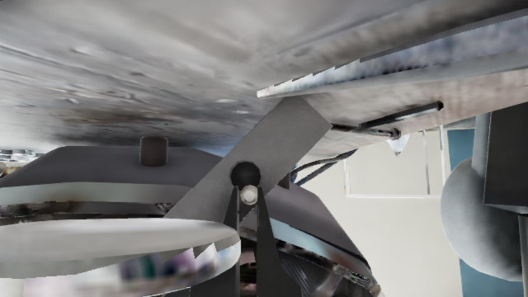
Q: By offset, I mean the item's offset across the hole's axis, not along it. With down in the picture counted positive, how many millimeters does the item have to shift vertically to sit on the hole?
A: -7 mm

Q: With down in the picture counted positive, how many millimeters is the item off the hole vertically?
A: 7 mm

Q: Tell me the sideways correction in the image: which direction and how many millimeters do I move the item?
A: Left, 2 mm

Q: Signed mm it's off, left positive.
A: -2 mm

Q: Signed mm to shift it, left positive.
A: 2 mm
